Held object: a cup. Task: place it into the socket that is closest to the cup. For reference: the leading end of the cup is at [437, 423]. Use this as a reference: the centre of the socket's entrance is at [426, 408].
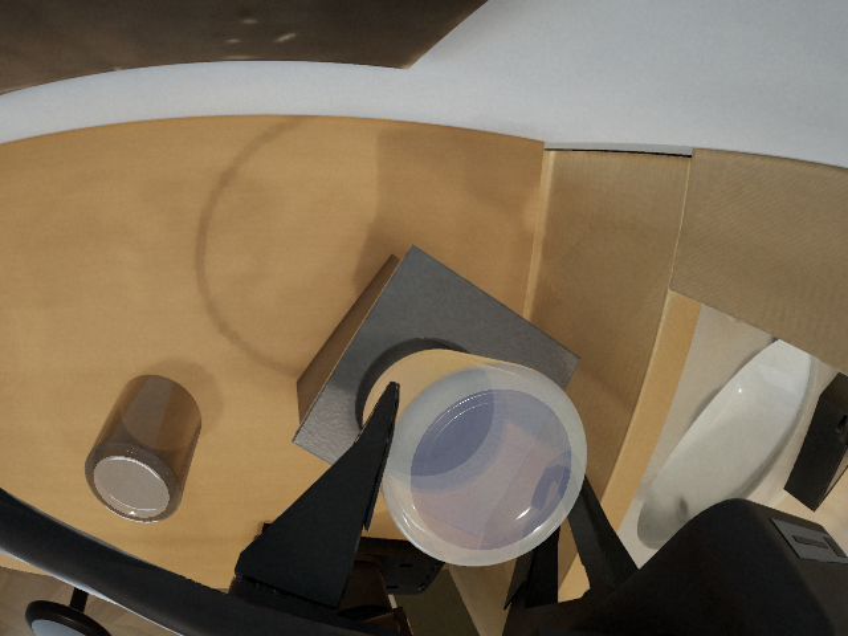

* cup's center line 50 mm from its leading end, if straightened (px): [469, 449]
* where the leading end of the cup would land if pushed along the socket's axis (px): [426, 414]
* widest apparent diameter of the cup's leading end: 148 px
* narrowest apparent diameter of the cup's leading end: 141 px

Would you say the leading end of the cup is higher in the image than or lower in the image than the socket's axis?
lower

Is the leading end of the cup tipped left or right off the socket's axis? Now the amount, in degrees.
right, 0.8 degrees
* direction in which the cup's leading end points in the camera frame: [-0.18, 0.06, 0.98]
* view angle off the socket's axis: 14.6 degrees
